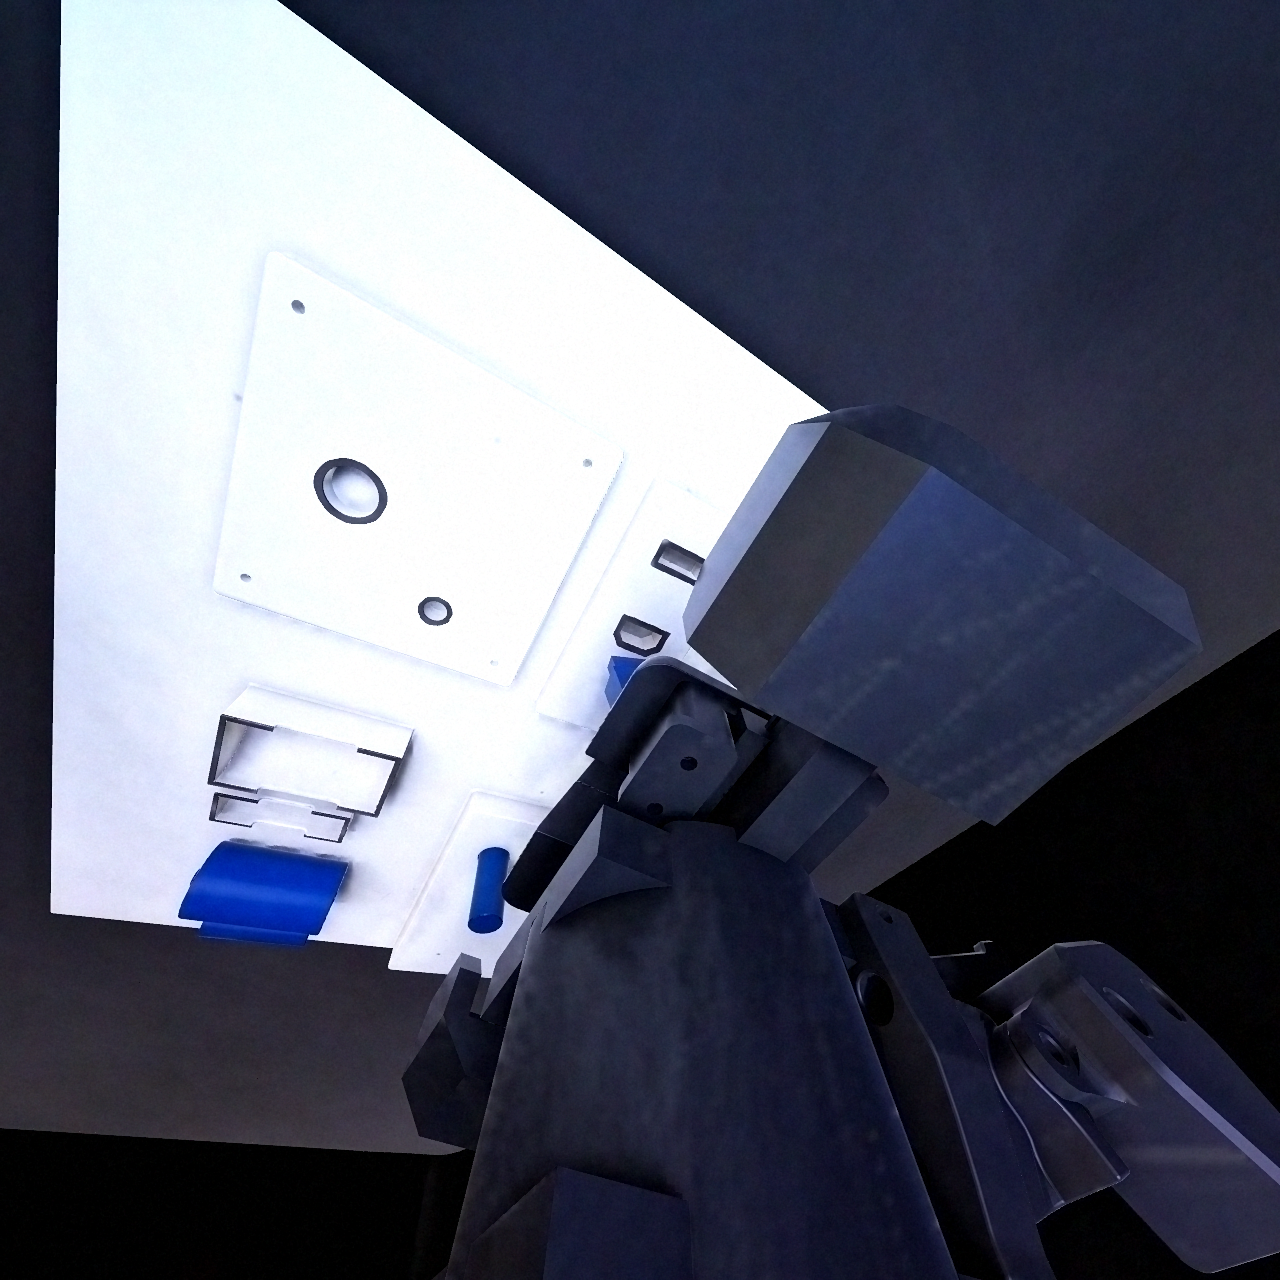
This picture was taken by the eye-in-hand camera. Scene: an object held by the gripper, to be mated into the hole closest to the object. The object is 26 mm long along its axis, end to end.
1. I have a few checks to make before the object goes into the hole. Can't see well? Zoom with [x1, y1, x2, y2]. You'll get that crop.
[540, 560, 690, 710]
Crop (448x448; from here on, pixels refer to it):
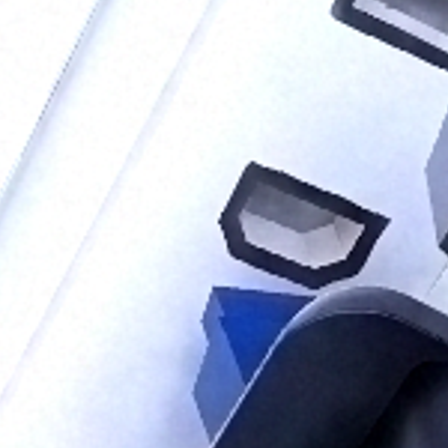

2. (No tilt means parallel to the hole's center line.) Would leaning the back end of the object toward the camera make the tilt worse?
No

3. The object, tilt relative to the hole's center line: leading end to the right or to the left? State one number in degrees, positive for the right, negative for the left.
-6

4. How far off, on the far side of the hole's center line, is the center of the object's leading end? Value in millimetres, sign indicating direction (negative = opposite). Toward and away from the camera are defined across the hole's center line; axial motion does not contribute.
0

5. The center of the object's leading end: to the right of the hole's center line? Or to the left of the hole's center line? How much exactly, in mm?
8 mm left

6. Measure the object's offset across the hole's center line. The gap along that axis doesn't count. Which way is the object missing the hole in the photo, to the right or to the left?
It's missing it to the left.
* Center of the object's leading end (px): (262, 316)
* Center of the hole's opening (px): (297, 232)
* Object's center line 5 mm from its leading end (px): (272, 338)
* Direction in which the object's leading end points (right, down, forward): [-0.27, -0.54, 0.80]
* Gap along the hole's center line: 18 mm
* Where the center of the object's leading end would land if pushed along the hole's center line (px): (246, 250)
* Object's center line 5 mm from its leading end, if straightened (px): (267, 336)
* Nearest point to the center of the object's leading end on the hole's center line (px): (318, 296)
